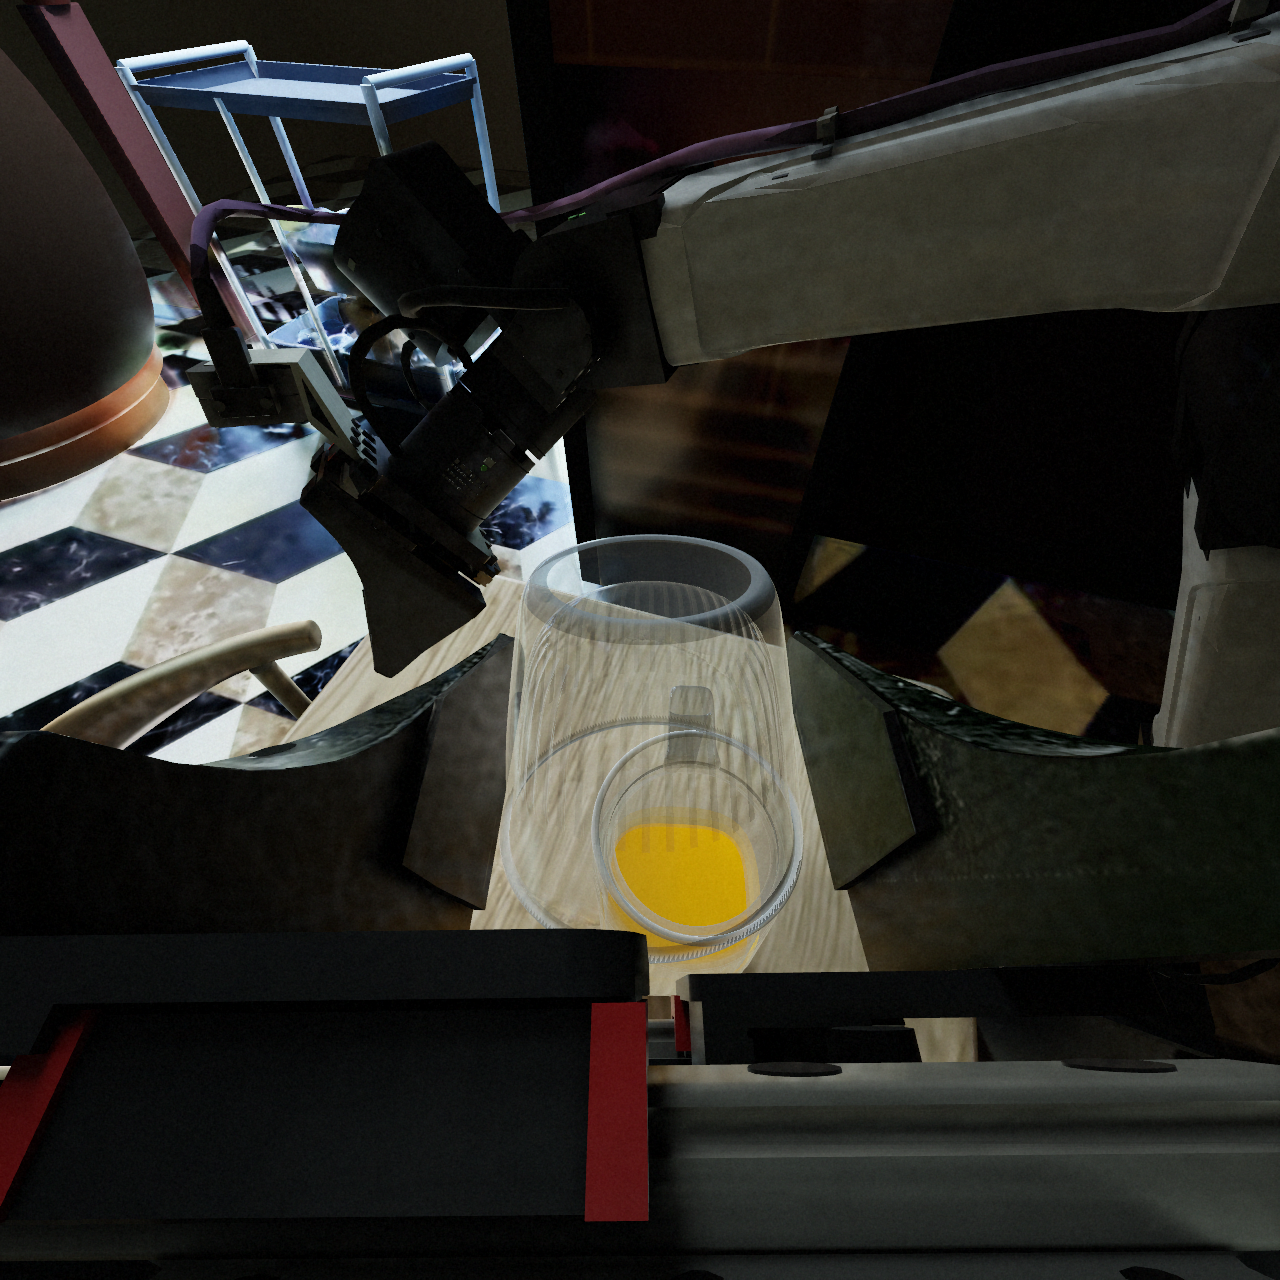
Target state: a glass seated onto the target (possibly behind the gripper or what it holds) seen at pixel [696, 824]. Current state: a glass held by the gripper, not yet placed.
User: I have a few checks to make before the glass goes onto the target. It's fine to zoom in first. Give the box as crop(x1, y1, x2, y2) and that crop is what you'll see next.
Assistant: crop(280, 470, 920, 1110)
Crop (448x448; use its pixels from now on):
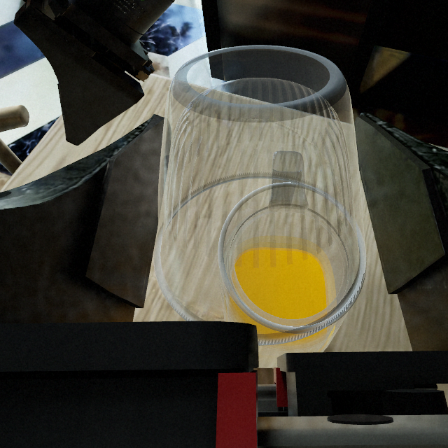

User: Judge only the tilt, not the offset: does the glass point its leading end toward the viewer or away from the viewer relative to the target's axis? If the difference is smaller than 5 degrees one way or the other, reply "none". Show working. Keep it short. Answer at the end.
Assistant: If it were straight, the glass would be seen about 18° from end-on
It's seen about 42° from end-on
Its rear end leans 42 - 18 = 24° away from the viewer, so its leading end points toward the viewer
So: toward

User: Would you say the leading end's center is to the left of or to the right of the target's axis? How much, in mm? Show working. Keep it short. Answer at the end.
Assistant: Leading end at [259, 240], target at [291, 248]
Gap along the axis ≈ 32.4 mm
Pushed straight on, it lands at [258, 262]
Its miss has a component of 30.7 px to the left
Scale that way ≈ 1.99 px/mm
Offset = 30.7 / 1.99 = 15.4 mm
So: 15.4 mm left

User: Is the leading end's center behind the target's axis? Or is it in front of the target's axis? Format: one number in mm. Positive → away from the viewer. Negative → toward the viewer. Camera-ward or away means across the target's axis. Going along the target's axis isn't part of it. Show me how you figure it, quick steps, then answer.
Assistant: Leading end at [259, 240], target at [291, 248]
Gap along the axis ≈ 32.4 mm
Pushed straight on, it lands at [258, 262]
Its miss has a component of 20.7 px toward the viewer
Scale that way ≈ 2.0 px/mm
Offset = 20.7 / 2.0 = 10.4 mm
So: -10.4
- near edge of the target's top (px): [279, 331]
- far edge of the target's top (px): [301, 182]
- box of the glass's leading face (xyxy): [154, 176, 366, 347]
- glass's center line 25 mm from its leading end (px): [259, 196]
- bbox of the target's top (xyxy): [218, 181, 366, 333]
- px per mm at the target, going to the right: 2.0
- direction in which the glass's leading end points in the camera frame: [0.02, 0.87, 0.50]
